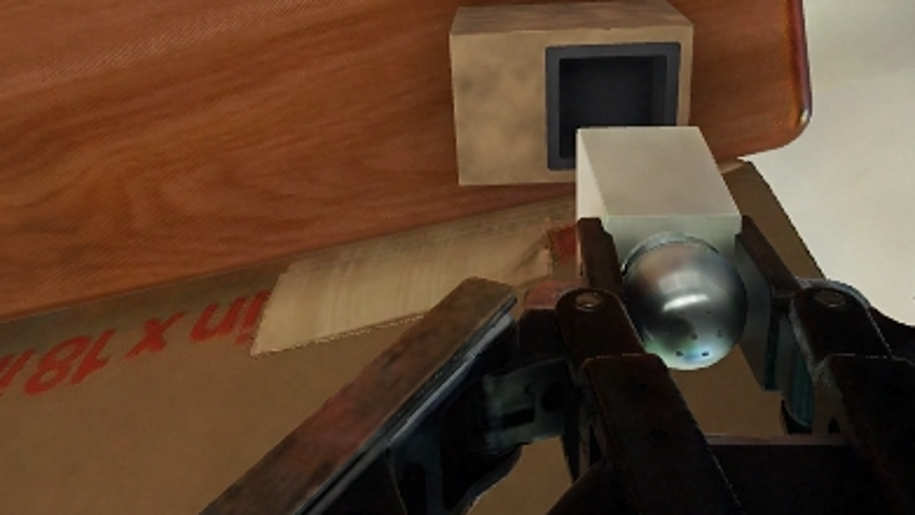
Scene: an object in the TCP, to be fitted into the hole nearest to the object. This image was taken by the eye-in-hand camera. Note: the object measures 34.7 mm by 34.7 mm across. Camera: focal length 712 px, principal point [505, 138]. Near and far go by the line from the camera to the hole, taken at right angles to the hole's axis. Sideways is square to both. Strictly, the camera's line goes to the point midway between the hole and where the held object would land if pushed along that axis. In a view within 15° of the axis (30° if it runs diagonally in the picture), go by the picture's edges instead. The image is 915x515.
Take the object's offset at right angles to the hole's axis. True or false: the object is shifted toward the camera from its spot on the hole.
False
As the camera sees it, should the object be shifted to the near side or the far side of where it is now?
the near side
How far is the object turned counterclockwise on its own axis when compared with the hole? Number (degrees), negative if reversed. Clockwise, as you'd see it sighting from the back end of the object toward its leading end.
0
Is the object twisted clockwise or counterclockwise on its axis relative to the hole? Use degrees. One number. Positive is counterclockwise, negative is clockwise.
0
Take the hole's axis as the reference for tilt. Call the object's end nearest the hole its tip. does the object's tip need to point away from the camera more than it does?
no
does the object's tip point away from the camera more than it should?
yes
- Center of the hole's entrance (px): [611, 108]
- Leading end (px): [635, 182]
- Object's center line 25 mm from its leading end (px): [649, 217]
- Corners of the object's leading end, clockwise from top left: [576, 127], [698, 125], [692, 235], [576, 237]
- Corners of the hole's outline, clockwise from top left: [558, 58], [667, 54], [662, 155], [559, 158]
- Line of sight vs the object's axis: 23°
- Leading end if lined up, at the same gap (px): [628, 146]
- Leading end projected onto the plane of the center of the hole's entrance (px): [618, 139]
